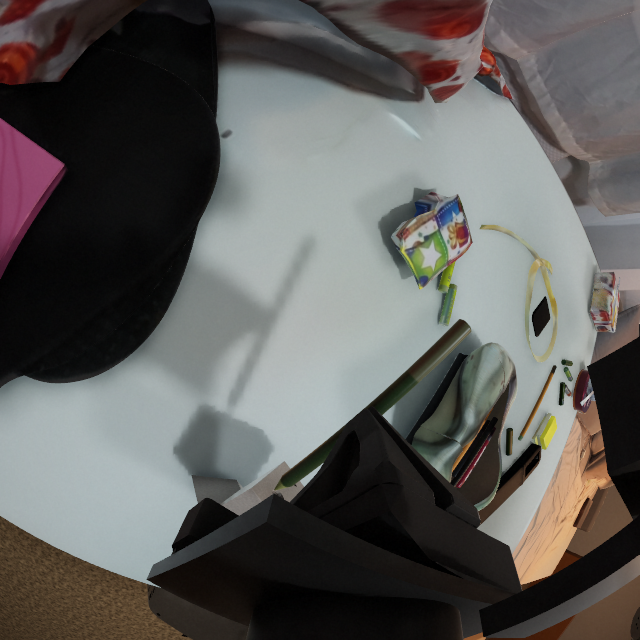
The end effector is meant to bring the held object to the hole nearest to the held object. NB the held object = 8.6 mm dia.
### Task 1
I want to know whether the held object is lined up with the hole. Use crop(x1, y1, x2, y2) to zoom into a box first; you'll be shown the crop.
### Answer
crop(230, 430, 330, 530)
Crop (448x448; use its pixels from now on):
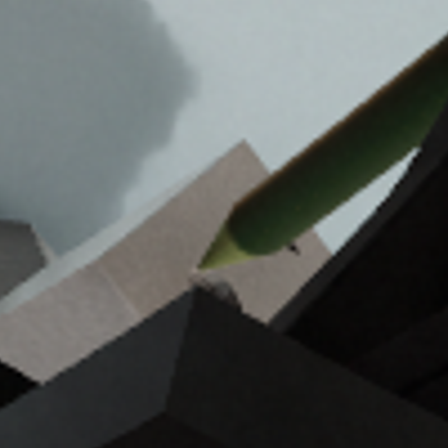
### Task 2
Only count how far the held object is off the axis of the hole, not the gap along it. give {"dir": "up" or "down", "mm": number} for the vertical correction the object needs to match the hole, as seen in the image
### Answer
{"dir": "down", "mm": 4.6}
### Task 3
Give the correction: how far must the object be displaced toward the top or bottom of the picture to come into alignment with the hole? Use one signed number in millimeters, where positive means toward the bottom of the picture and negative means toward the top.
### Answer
+4.6 mm
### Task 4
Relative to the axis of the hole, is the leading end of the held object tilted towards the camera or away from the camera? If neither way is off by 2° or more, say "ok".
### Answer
Away
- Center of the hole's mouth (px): (217, 298)
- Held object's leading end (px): (199, 268)
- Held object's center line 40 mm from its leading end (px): (413, 106)
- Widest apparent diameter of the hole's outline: 76 px
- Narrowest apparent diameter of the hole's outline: 38 px
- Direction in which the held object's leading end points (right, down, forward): [-0.69, 0.70, 0.19]
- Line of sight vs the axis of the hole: 60°
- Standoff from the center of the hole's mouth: 1.8 mm
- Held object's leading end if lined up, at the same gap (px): (226, 292)
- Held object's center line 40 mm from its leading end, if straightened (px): (438, 115)
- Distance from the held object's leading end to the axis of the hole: 5.2 mm
